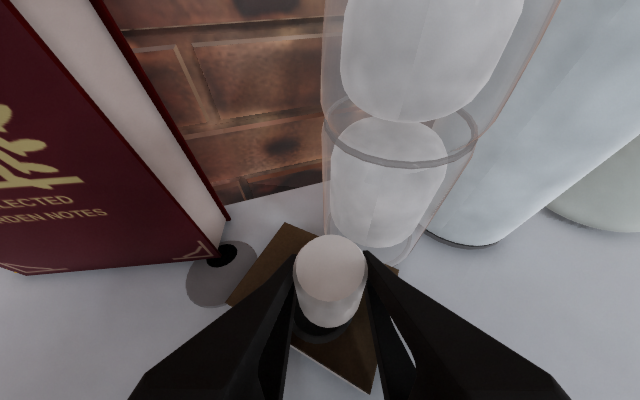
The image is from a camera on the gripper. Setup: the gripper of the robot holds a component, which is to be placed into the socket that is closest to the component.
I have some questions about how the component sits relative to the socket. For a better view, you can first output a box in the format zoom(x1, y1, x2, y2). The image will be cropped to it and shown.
zoom(240, 230, 400, 390)
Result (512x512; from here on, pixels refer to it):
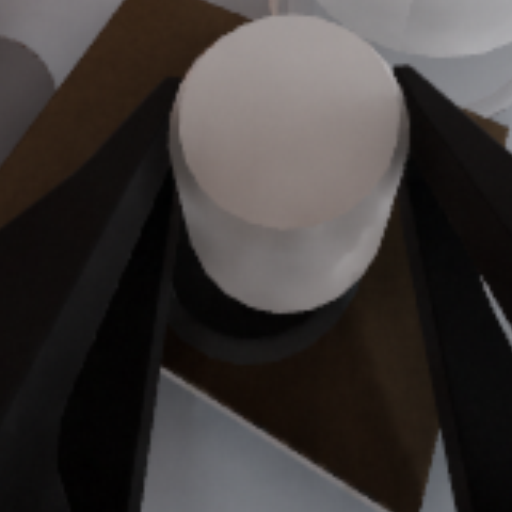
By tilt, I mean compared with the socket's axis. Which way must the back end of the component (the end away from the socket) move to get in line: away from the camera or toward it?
Toward it
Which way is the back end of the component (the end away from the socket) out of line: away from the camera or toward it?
Away from the camera
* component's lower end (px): (286, 191)
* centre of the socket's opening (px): (255, 216)
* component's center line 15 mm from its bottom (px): (287, 153)
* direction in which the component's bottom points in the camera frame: [0.02, 0.72, 0.69]
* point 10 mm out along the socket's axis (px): (254, 199)
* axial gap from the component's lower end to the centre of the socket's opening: 10 mm
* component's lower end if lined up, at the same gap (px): (254, 200)
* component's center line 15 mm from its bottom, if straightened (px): (288, 160)
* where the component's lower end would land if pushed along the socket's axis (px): (285, 208)
